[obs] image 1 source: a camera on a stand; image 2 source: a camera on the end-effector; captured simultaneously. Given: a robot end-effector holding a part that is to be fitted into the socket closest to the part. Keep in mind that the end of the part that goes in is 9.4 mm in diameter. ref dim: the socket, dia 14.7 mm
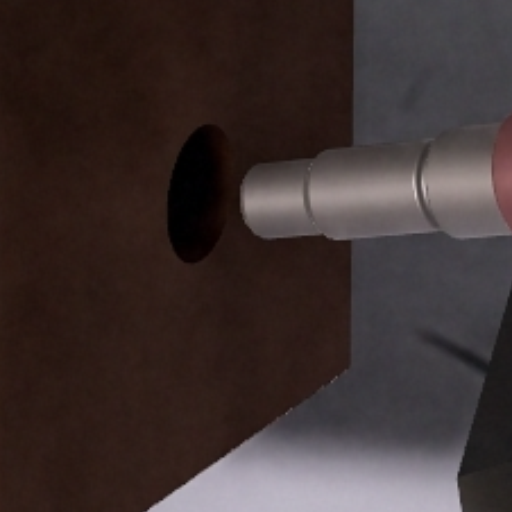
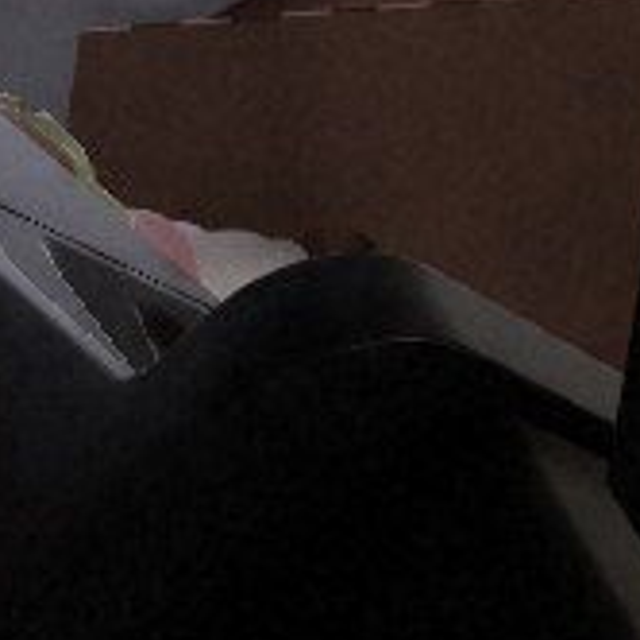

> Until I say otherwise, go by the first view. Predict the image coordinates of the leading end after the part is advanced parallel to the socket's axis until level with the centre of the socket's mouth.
(211, 193)

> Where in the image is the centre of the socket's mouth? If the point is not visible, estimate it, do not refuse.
(200, 193)

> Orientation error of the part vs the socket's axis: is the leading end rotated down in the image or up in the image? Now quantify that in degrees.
down, 12 degrees

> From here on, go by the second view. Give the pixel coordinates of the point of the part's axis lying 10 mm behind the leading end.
(241, 278)

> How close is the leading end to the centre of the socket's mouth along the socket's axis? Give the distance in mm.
5.4 mm

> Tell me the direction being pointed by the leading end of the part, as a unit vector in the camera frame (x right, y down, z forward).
[0.38, 0.13, 0.91]

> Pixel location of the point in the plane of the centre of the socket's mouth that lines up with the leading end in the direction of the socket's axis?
(305, 288)

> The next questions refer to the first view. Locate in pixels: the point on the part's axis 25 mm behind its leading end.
(459, 183)

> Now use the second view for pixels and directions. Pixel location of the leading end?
(281, 276)

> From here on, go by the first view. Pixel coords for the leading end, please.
(257, 201)

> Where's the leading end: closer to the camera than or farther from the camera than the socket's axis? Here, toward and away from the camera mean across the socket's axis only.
farther

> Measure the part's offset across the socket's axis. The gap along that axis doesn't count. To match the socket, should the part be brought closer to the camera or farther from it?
Closer

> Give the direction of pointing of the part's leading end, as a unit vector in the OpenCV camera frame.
[-0.81, 0.05, 0.59]

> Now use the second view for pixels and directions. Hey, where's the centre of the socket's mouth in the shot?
(325, 295)

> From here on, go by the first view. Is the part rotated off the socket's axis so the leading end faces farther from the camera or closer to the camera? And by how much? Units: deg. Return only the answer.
farther, 10 degrees

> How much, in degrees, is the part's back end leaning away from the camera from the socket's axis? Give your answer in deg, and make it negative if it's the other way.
-10
